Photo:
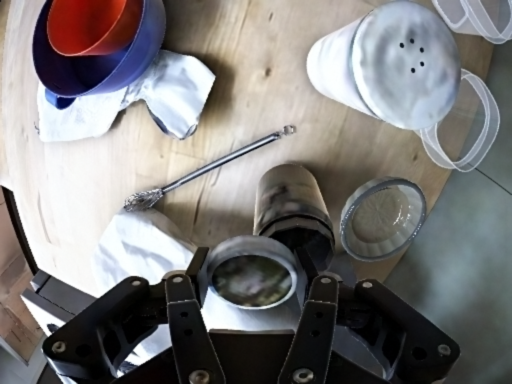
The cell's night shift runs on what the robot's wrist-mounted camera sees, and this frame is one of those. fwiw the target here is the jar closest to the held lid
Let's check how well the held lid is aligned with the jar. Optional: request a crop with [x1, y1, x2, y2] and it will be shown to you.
[100, 74, 410, 384]
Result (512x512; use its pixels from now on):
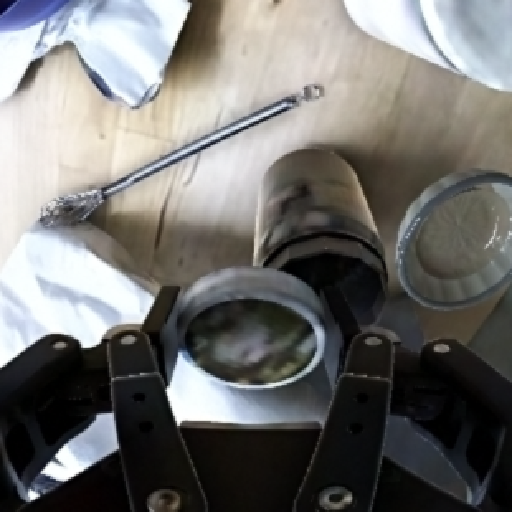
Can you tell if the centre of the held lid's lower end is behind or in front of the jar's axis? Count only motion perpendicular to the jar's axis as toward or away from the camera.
behind
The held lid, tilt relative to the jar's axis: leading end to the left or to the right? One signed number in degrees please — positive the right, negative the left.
-1
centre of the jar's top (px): (325, 303)
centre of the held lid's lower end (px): (251, 322)
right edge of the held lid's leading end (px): (326, 319)
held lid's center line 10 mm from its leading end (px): (250, 342)
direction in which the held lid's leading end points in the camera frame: [0.02, -0.47, 0.88]
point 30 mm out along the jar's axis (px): (333, 367)
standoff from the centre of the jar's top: 3.4 mm
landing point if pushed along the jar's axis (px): (252, 316)
